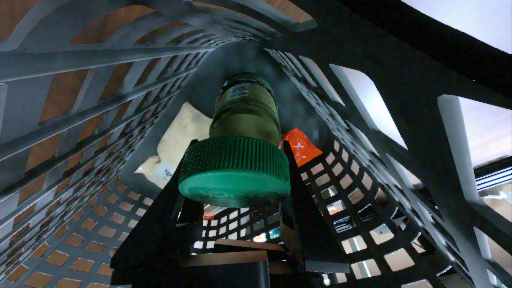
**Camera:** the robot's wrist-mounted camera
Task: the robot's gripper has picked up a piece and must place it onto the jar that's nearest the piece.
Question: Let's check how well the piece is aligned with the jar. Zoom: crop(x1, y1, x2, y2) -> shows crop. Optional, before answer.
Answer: crop(130, 70, 310, 250)
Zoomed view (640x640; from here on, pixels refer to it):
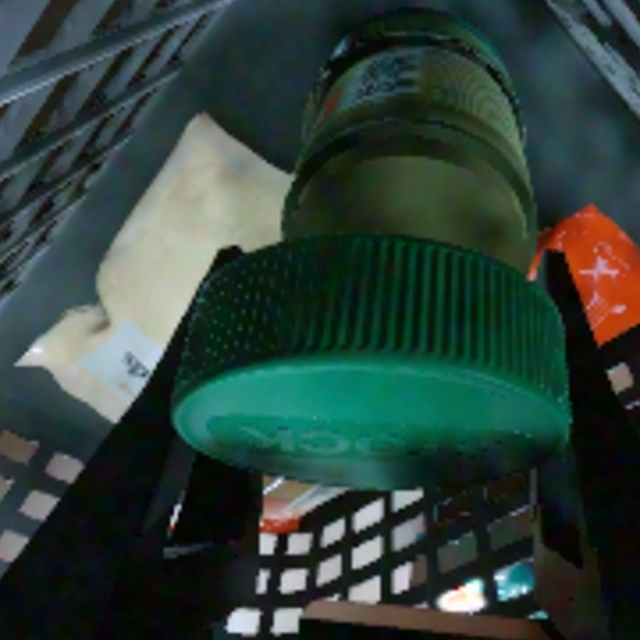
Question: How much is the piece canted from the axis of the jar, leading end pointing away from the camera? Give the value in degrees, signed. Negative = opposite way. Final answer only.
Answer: -17
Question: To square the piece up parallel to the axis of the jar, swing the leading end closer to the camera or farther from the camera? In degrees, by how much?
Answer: farther, 17°
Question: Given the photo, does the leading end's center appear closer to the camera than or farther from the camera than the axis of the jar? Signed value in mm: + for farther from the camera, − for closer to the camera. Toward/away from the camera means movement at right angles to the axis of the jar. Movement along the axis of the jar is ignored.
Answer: -7.3
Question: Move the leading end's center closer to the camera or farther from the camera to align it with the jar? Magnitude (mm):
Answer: farther, 7.3 mm
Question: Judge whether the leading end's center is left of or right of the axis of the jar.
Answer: left
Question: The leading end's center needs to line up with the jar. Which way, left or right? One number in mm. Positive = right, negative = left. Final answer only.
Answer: 3.7
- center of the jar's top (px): (408, 267)
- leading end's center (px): (383, 339)
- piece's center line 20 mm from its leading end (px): (374, 444)
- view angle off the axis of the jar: 38°
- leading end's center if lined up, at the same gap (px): (399, 367)
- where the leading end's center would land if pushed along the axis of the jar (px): (396, 241)
